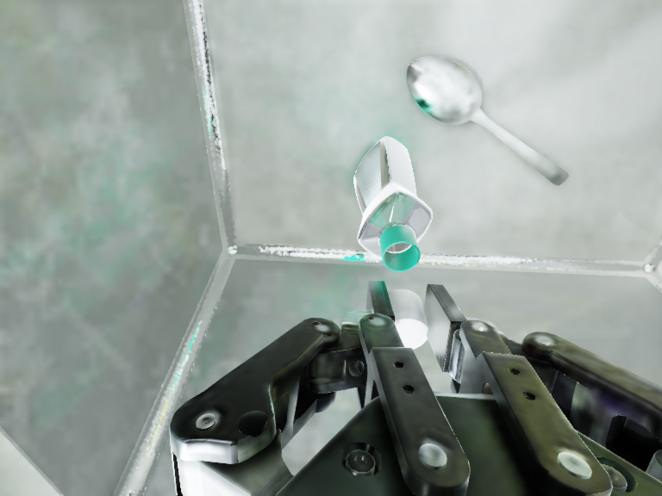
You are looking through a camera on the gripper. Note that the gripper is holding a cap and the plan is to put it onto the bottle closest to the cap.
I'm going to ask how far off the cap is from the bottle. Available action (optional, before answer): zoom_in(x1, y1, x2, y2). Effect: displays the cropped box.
zoom_in(340, 210, 490, 360)
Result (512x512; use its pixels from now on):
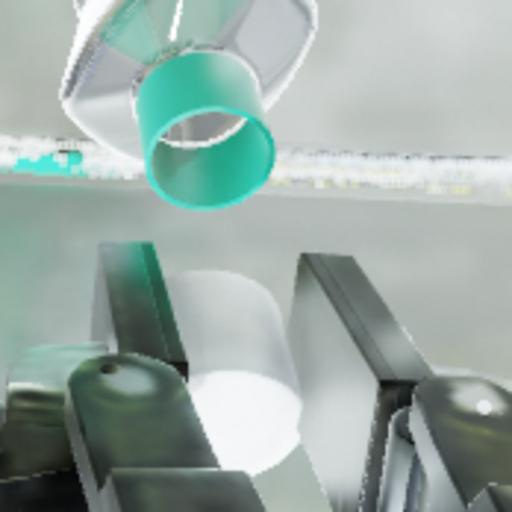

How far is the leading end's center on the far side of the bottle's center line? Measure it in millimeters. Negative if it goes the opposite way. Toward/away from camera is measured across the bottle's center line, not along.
7.8

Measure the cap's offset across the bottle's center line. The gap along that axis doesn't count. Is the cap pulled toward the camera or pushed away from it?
pushed

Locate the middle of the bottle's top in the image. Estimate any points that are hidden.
[209, 160]

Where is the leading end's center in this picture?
[197, 328]

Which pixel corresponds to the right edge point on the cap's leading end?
[280, 313]

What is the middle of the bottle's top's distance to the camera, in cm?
19.6 cm

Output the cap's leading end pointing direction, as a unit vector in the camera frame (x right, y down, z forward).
[-0.01, -0.61, 0.79]

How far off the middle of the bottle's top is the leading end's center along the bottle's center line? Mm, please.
27.2 mm

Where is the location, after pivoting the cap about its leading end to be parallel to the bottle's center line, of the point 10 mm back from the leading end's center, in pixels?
[207, 381]

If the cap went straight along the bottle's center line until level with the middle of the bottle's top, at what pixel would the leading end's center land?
[174, 206]
